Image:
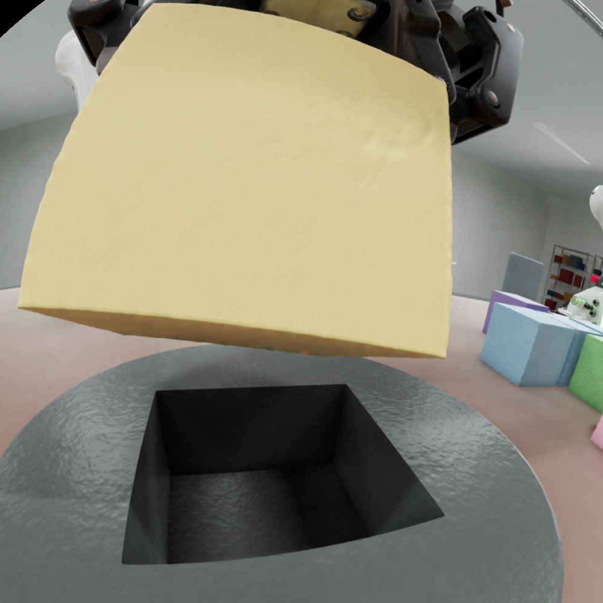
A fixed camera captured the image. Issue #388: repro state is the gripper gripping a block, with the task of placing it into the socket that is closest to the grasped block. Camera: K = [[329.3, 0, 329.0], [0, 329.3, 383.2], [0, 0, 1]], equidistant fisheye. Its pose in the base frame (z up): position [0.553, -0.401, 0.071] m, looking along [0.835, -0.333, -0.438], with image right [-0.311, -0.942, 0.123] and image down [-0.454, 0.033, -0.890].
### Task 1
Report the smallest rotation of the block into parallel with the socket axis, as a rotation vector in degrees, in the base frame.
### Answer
[-7, -22, 0]
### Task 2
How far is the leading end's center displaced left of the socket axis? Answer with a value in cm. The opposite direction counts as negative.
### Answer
0.9
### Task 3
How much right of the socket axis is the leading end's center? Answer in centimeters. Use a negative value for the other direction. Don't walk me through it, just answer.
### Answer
-0.9
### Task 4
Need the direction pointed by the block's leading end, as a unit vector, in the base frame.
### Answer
[-0.38, 0.12, -0.92]
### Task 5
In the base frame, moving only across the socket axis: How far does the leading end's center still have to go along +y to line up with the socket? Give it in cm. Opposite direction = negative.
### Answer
-0.9
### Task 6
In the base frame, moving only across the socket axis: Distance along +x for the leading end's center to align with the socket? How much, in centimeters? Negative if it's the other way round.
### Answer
-0.2
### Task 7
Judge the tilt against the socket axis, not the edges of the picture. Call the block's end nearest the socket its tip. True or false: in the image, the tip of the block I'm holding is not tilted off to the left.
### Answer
False
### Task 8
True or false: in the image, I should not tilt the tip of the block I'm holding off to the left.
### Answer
True
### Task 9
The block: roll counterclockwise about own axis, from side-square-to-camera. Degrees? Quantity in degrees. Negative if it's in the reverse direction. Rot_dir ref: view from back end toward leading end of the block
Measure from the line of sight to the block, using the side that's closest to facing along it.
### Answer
3
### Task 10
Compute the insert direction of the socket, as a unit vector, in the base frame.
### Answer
[0.00, 0.00, -1.00]
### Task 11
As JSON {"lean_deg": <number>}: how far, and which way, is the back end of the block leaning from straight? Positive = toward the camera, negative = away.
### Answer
{"lean_deg": -23}
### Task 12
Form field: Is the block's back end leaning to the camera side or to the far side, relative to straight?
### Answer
The back end leans 23° to the far side.
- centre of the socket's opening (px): [269, 446]
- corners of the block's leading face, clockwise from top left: [13, 309], [448, 360], [320, 356], [122, 335]
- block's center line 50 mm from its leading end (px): [266, 141]
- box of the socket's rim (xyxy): [120, 383, 447, 564]
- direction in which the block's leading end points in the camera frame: [-0.11, 0.99, 0.04]
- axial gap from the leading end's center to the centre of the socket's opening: 2.7 cm
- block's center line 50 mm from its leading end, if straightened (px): [250, 97]
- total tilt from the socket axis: 23°
